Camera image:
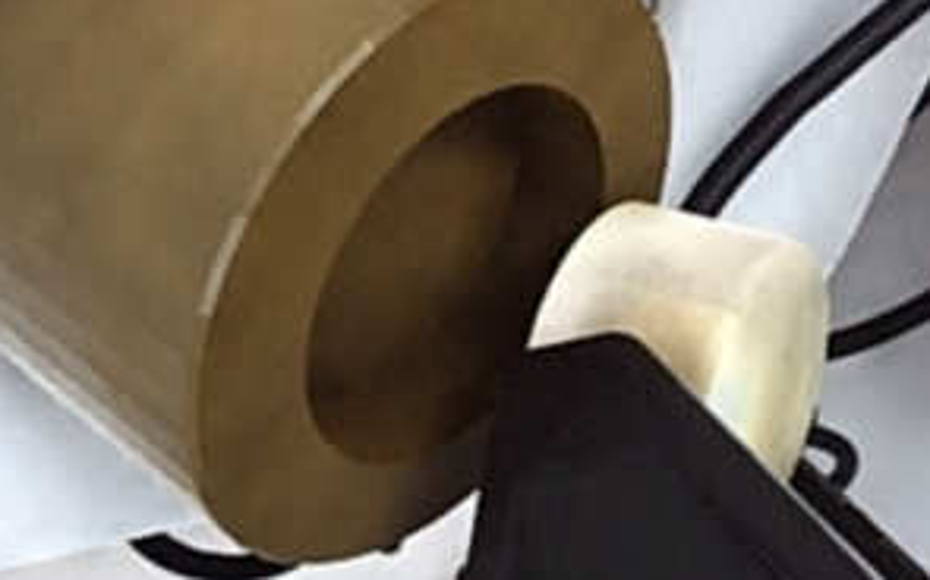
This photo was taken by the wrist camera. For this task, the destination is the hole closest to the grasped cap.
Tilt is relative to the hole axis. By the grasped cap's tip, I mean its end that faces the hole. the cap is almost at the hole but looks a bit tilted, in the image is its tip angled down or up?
its tip is angled down.
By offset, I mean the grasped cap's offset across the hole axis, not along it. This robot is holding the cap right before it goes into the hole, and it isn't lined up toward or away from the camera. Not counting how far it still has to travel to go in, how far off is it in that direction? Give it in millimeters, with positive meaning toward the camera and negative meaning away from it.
-18.0 mm
